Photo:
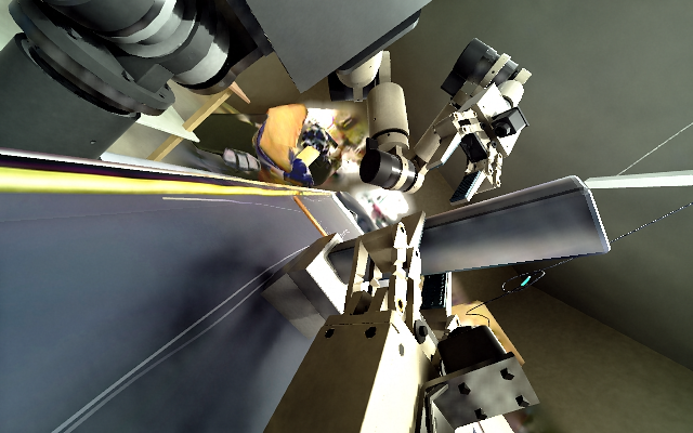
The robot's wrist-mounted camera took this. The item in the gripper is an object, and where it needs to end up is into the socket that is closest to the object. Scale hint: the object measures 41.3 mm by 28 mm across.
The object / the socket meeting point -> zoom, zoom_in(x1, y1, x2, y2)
zoom_in(270, 180, 470, 380)
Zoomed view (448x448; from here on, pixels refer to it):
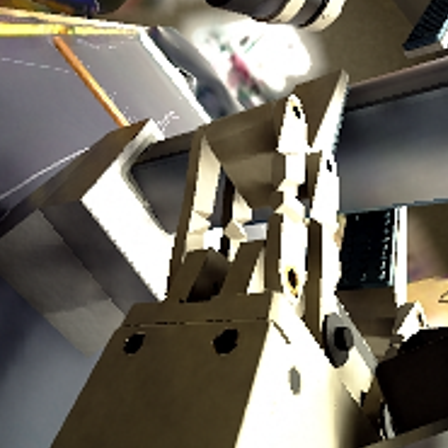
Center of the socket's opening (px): (161, 187)
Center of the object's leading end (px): (160, 187)
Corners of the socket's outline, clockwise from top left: (152, 139), (194, 199), (170, 237), (124, 174)
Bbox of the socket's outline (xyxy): [124, 139, 194, 237]
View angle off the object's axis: 46°
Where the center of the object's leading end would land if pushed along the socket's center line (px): (158, 187)
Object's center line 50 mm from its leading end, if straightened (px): (237, 171)

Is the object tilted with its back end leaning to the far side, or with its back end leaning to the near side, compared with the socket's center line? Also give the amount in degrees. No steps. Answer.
Far side, 1°

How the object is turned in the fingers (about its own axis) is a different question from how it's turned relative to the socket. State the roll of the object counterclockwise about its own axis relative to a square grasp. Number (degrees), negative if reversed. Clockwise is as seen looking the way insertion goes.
-7

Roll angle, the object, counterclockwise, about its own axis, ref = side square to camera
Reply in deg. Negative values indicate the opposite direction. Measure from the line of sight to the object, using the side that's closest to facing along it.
26

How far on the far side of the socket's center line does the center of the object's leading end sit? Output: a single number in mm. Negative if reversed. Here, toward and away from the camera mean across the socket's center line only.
-2.4

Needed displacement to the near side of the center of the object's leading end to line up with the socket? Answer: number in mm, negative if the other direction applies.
-2.4

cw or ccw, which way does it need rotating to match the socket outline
ccw

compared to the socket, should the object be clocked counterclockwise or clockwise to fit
counterclockwise
